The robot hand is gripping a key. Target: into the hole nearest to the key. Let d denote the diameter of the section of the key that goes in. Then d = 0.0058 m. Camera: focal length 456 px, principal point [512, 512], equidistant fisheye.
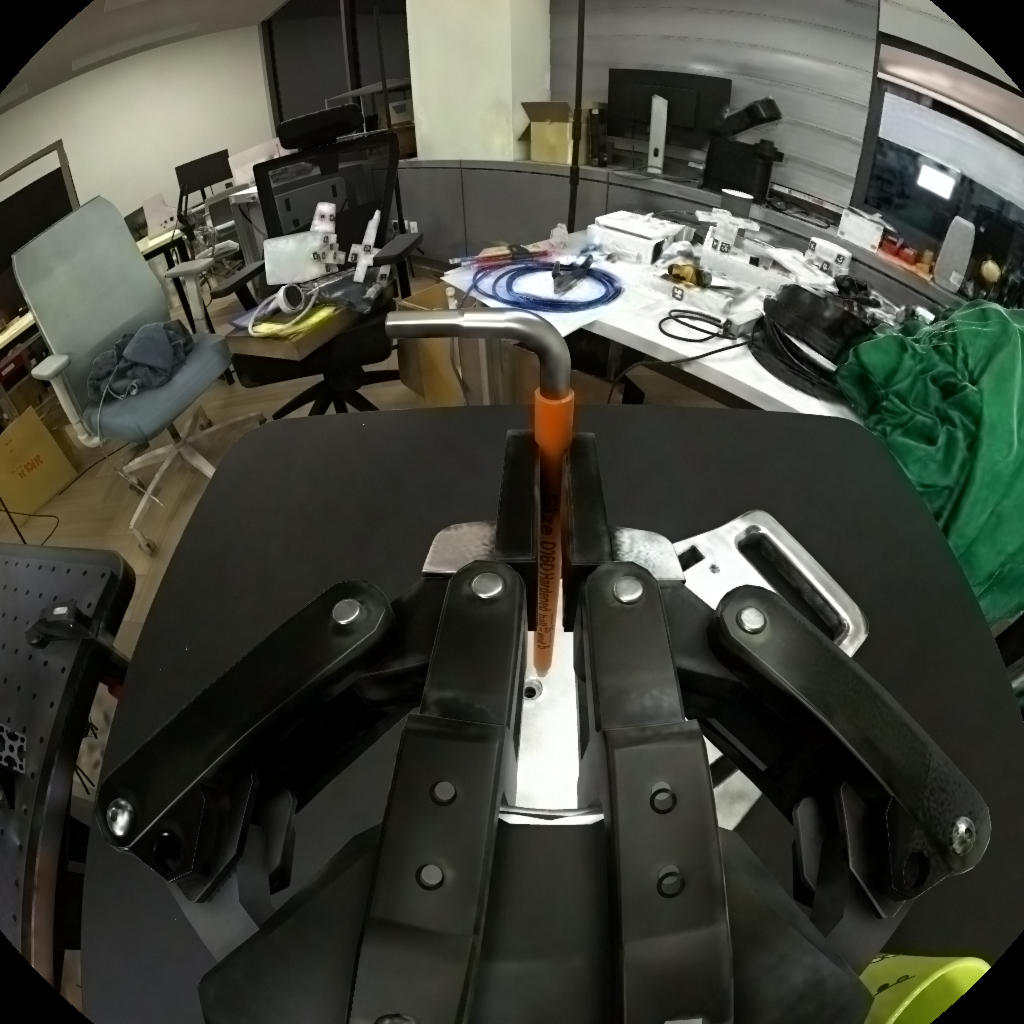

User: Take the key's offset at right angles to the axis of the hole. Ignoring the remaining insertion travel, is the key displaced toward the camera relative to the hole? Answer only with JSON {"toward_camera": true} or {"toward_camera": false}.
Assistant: {"toward_camera": true}

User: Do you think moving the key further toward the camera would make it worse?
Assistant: Yes

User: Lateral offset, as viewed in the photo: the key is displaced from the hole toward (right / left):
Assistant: Right

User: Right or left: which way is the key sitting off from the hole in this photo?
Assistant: right

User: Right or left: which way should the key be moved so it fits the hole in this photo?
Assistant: left
